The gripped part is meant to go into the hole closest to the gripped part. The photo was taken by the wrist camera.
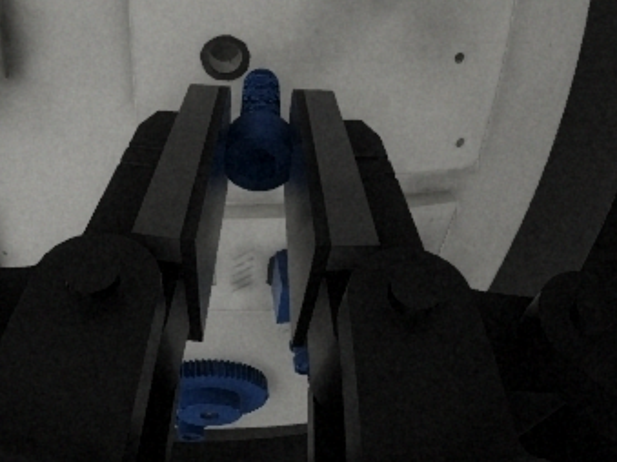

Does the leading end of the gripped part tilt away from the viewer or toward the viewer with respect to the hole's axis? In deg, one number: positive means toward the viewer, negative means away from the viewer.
6
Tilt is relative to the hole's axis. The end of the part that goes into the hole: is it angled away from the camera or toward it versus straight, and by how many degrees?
Toward the camera, 6°
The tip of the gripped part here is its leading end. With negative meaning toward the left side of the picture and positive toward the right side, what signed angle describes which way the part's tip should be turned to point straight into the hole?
-7°
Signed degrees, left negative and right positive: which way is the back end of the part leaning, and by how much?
-7°
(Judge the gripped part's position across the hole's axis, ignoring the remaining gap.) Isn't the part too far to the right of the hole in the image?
Yes
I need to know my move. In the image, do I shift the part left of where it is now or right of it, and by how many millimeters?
Left of it, 7.5 mm
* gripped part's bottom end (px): (261, 84)
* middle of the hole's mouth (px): (225, 58)
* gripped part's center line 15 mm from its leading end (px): (260, 122)
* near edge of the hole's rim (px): (222, 42)
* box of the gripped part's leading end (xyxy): [243, 68, 279, 99]
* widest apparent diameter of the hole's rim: 34 px
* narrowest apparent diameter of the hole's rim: 32 px
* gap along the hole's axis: 16.9 mm
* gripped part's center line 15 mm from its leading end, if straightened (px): (269, 114)
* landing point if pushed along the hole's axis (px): (254, 59)
